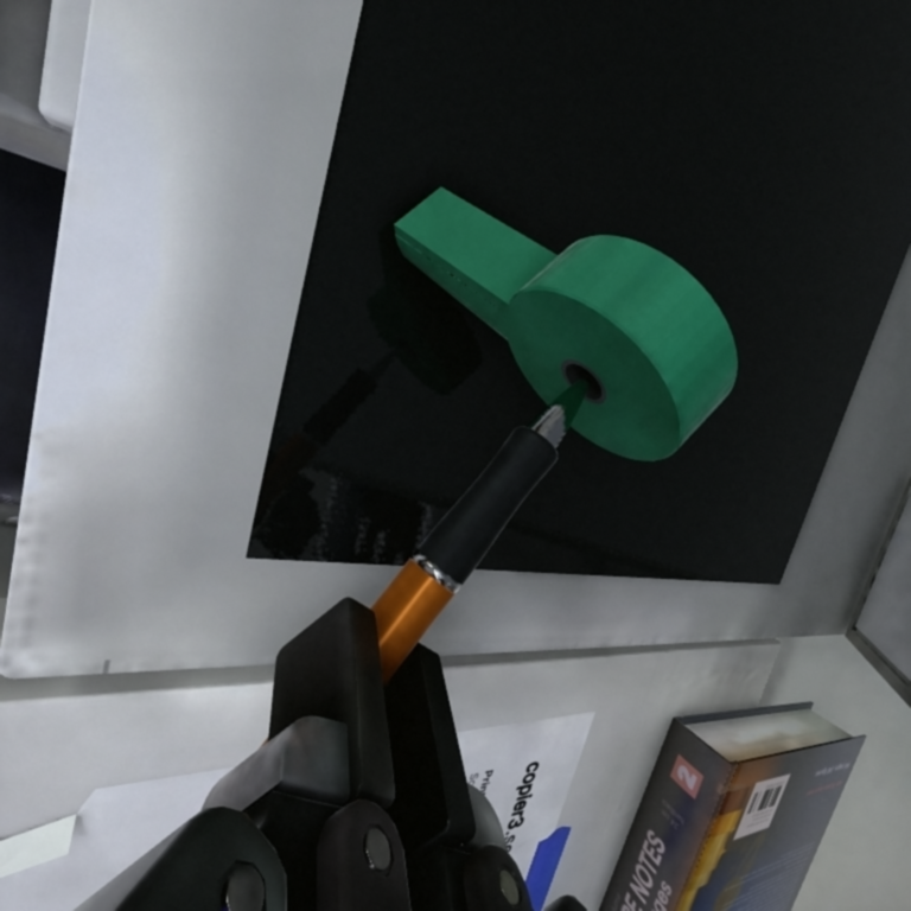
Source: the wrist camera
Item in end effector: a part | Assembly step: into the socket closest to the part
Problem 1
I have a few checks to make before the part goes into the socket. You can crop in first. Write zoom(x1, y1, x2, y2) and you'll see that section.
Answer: zoom(470, 300, 670, 500)
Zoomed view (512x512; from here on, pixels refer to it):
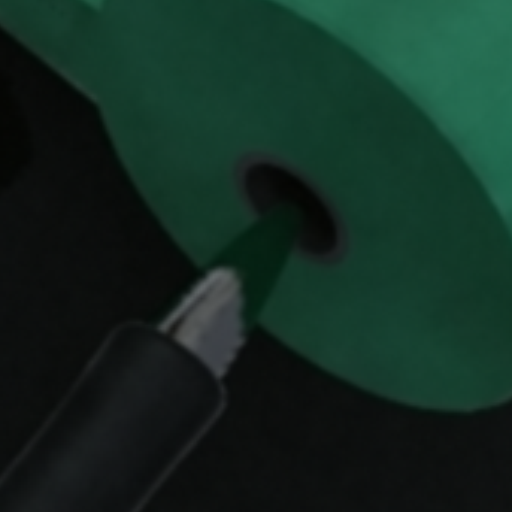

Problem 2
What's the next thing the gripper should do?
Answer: Swing the part's back end 7 degrees toward the top of the picture, pivoting on its leading end. Shift the part 5.0 mm away from the viewer. Then slide it straight in.
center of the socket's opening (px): (289, 209)
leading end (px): (293, 210)
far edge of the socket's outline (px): (270, 227)
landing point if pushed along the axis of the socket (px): (310, 193)
